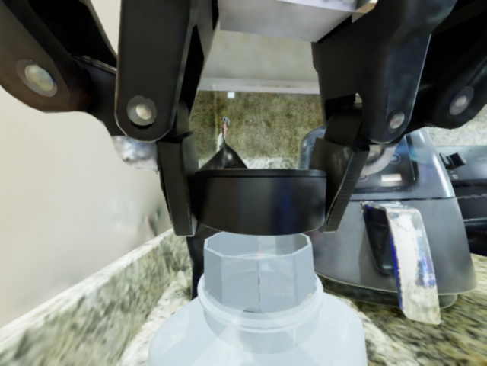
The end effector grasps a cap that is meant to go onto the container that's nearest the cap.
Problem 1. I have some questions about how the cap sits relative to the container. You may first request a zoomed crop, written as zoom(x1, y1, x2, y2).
zoom(150, 116, 400, 366)
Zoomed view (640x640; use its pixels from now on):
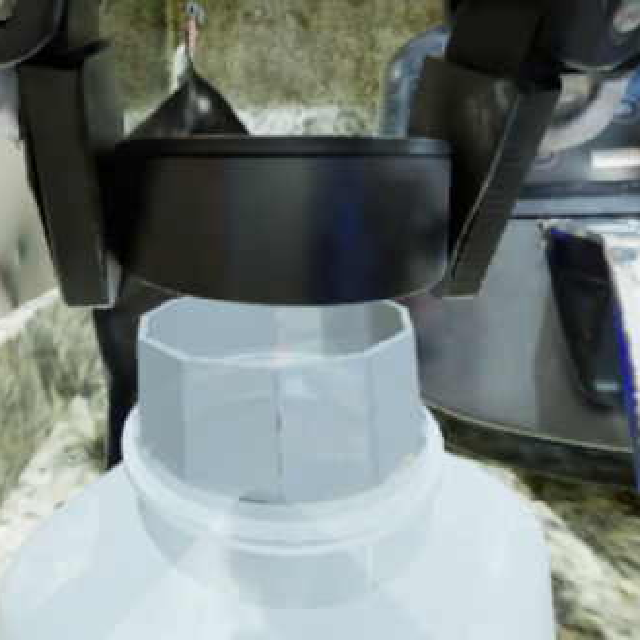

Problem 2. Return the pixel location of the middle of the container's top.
(270, 312)

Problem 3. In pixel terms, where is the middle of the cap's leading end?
(273, 249)

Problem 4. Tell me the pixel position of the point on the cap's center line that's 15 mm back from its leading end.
(274, 166)

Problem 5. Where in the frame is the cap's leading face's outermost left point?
(124, 246)

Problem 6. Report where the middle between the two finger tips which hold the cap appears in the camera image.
(270, 280)

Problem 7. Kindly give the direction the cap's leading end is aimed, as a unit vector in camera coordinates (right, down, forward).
[0.00, 1.00, 0.03]

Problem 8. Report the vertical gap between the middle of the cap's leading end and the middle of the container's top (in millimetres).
11.9 mm

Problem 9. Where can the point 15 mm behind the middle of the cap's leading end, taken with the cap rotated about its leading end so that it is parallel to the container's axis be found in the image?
(269, 167)

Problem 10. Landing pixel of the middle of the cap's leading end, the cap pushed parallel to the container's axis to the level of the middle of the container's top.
(277, 317)

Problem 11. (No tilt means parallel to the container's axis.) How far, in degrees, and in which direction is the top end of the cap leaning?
3° to the right

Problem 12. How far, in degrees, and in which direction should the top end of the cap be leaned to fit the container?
3° to the left

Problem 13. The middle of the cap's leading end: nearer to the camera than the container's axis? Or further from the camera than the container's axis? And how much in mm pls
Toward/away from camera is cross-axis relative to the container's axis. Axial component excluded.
nearer, 3.7 mm

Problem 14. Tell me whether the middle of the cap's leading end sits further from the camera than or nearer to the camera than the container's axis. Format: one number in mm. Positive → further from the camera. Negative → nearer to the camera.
-3.7

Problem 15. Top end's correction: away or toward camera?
away

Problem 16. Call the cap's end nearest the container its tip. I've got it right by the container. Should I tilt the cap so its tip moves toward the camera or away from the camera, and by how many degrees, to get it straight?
Tip toward the camera, 6°

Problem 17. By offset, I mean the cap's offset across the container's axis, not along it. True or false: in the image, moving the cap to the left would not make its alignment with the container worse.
True

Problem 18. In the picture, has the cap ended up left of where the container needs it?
No
